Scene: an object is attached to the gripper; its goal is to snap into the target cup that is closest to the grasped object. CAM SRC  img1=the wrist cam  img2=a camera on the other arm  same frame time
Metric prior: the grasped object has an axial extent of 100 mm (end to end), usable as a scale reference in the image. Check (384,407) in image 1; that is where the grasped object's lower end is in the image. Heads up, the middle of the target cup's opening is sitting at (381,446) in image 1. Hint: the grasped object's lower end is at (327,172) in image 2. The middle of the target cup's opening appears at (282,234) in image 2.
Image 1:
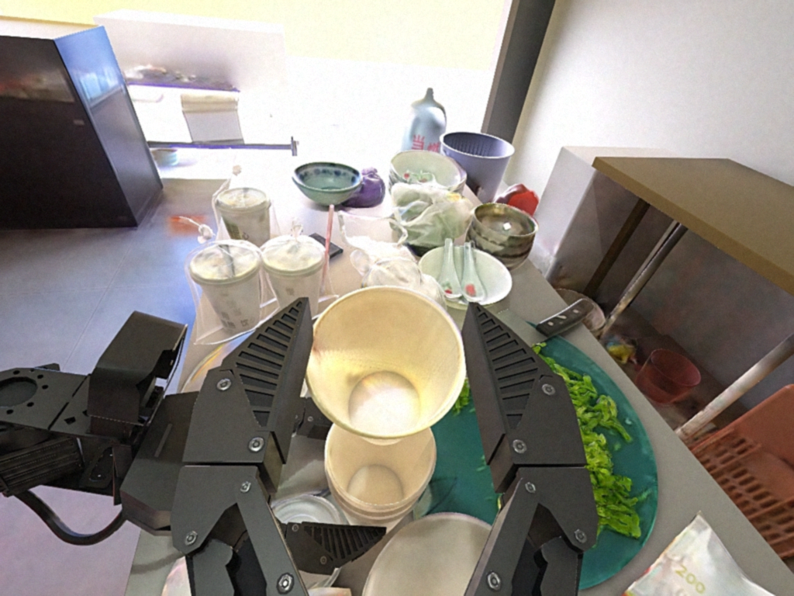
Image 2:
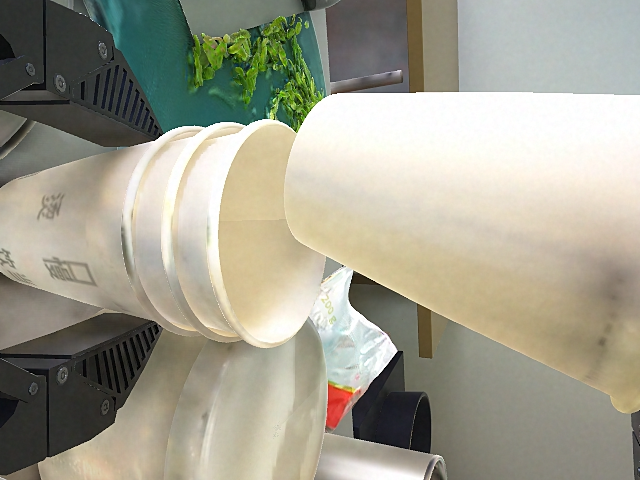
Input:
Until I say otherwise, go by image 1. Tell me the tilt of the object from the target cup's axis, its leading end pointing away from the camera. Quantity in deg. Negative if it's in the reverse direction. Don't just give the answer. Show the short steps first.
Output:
If it were straight, the object would be seen about 31° from end-on
It's seen about 15° from end-on
Its back end leans 31 - 15 = 16° towards the camera, so its leading end points away from the camera
=> 16

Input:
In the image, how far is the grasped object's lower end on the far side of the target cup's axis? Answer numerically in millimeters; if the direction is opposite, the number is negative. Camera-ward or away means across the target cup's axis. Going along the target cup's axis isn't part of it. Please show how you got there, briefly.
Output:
Image 1: leading end at (384,407), target cup at (381,446)
Image 2: leading end at (327,172), target cup at (282,234)
Let g be the gap along the axis, d the offset away from image 1's camera, and s the offset to the right in image 1
s ≈ -2.1 mm
In image 1 it looks 26.3 mm out along the axis: 0.42 g + 0.91 d + 0.01 s = 26.3
In image 2 it looks 15.3 mm out along the axis: 0.88 g + 0.07 d + 0.48 s = 15.3
Solving: g = 16.8 mm, d = 21.1 mm
=> 21.1
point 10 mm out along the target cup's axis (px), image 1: (382,439)
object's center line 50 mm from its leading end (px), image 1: (384,384)
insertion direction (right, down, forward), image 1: [-0.10, 0.74, 0.67]
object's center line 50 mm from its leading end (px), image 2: (473,208)
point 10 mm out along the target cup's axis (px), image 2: (308,234)
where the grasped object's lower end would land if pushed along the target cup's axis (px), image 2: (284,174)
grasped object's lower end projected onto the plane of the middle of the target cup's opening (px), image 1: (382,418)

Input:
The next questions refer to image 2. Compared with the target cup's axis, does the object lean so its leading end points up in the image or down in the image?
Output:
up

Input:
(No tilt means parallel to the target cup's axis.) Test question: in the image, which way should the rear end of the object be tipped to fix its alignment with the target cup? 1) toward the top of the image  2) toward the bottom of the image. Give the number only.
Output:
1
